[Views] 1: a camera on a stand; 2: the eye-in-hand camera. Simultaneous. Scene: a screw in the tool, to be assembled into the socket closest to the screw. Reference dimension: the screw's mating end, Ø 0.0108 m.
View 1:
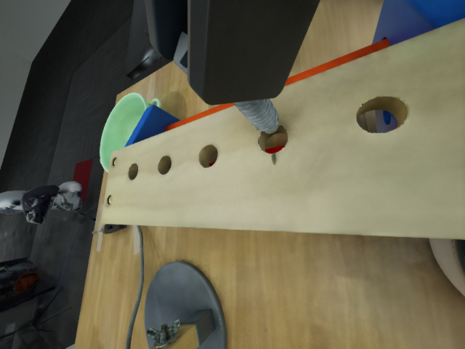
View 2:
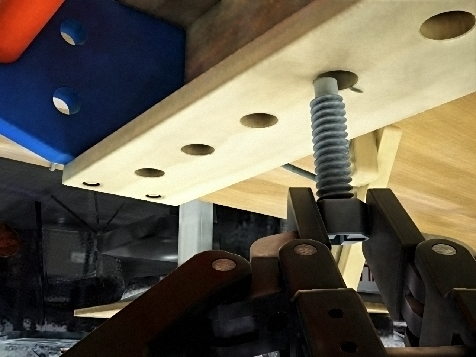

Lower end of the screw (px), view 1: (271, 127)
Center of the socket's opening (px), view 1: (272, 139)
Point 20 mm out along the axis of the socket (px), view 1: (257, 120)
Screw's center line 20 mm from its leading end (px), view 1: (256, 106)
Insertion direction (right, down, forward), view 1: [0.50, 0.17, 0.85]
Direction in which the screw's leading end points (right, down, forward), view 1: [0.49, 0.14, 0.86]
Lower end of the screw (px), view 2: (325, 81)
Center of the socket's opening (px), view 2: (335, 81)
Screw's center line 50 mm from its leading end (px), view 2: (338, 235)
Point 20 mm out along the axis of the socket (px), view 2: (339, 138)
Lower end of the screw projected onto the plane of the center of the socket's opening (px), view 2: (325, 76)
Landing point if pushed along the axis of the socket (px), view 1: (272, 128)
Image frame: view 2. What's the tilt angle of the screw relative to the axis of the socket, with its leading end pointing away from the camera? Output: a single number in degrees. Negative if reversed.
-1
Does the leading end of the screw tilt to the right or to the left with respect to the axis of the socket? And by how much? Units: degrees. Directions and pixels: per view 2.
Left, 1°
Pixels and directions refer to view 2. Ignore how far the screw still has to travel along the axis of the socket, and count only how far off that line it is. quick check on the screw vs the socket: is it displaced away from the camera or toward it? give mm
toward the camera, 4.4 mm
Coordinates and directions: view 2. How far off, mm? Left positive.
3.3 mm
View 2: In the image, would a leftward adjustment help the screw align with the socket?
No
